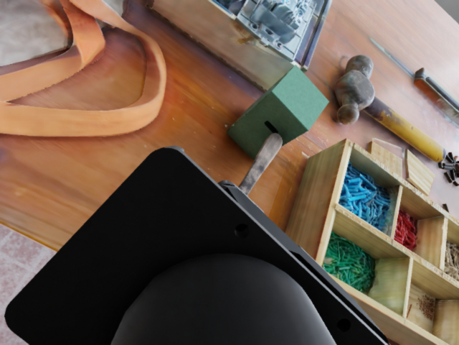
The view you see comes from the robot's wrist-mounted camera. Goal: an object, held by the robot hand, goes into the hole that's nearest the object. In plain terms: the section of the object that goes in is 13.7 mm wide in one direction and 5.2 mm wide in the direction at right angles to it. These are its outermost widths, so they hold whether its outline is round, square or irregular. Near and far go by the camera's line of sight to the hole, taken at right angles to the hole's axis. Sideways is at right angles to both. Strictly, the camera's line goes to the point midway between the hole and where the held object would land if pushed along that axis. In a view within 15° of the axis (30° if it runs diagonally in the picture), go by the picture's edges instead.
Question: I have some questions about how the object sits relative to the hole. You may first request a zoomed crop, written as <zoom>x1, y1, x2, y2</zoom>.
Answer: <zoom>220, 90, 320, 190</zoom>
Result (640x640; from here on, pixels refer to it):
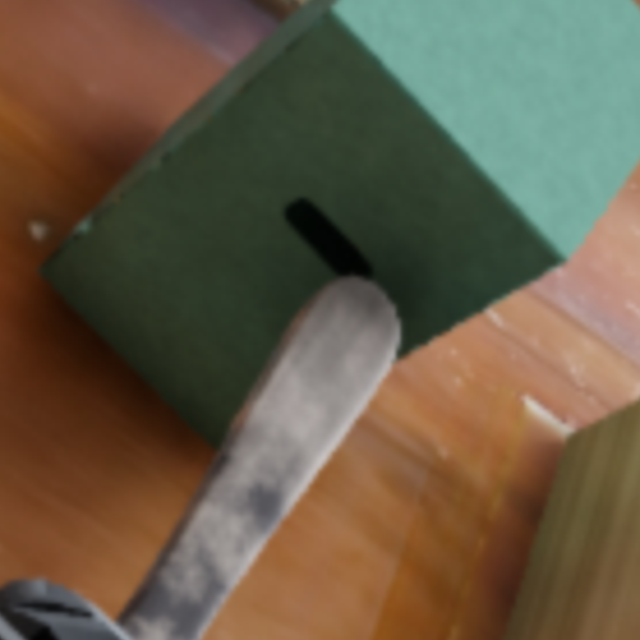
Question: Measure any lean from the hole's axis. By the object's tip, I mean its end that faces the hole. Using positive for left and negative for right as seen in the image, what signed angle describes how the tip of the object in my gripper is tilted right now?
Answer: 3°
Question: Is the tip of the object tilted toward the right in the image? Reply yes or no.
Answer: no
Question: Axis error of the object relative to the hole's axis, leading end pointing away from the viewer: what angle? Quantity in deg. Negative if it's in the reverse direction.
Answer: +13
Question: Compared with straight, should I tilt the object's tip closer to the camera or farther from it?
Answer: Closer to the camera.
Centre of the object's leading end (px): (371, 297)
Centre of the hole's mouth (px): (328, 242)
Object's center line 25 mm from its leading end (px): (307, 397)
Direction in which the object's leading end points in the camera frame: [0.43, -0.59, 0.69]
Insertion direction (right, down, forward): [0.55, -0.67, 0.50]
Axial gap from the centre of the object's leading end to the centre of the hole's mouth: 3 mm
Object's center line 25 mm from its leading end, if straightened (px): (279, 415)
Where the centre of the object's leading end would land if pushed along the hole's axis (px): (383, 282)
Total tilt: 14°
